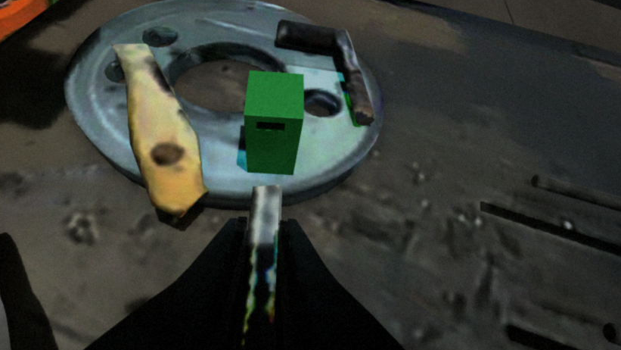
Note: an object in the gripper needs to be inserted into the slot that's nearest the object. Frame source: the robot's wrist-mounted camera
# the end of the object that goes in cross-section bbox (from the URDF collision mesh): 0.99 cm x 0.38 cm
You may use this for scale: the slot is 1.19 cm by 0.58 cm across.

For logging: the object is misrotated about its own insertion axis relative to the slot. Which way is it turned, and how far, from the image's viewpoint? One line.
counterclockwise 20 degrees
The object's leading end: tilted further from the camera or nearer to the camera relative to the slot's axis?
nearer
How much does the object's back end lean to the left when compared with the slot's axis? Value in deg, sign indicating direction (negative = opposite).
0
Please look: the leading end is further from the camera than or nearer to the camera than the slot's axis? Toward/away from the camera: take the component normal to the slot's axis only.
nearer
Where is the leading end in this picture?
(267, 187)
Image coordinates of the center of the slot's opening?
(270, 126)
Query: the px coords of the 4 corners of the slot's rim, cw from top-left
(255, 121), (285, 123), (284, 131), (255, 130)
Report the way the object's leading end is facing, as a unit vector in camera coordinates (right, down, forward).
[0.04, -0.87, 0.49]
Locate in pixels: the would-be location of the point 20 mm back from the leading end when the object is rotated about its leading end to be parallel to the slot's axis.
(263, 246)
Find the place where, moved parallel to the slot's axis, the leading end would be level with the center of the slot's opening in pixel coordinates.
(272, 117)
